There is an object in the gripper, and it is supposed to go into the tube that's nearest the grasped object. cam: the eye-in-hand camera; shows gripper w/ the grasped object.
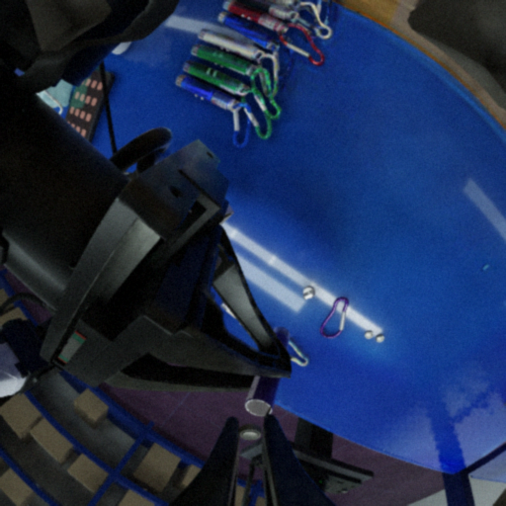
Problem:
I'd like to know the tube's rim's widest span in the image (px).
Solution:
24 px
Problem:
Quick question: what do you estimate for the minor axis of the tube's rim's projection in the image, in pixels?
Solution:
14 px
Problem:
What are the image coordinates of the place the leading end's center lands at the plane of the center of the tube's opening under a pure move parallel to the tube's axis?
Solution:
(258, 406)
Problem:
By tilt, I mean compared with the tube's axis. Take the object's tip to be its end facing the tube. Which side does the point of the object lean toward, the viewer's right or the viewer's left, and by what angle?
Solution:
The viewer's left, 14°
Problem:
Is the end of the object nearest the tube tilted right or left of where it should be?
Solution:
left
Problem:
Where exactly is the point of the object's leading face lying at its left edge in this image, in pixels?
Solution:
(239, 427)
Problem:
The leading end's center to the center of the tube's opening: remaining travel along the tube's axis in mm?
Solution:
13.2 mm
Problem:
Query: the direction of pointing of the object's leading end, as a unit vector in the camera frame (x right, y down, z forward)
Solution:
[0.01, -0.27, 0.96]
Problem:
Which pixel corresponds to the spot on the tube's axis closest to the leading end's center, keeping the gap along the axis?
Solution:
(250, 431)
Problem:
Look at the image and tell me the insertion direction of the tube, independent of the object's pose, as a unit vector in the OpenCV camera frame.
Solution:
[0.26, -0.29, 0.92]
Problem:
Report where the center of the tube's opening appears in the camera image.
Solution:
(258, 408)
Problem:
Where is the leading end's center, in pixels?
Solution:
(250, 429)
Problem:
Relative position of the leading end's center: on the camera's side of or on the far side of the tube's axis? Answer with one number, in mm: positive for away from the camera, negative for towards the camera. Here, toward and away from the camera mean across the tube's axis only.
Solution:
-1.5
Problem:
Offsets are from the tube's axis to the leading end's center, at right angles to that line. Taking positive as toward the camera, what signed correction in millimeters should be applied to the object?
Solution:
-1.5 mm
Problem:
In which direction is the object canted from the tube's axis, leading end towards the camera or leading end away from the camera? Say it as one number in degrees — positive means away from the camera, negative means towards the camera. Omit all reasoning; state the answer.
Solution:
4
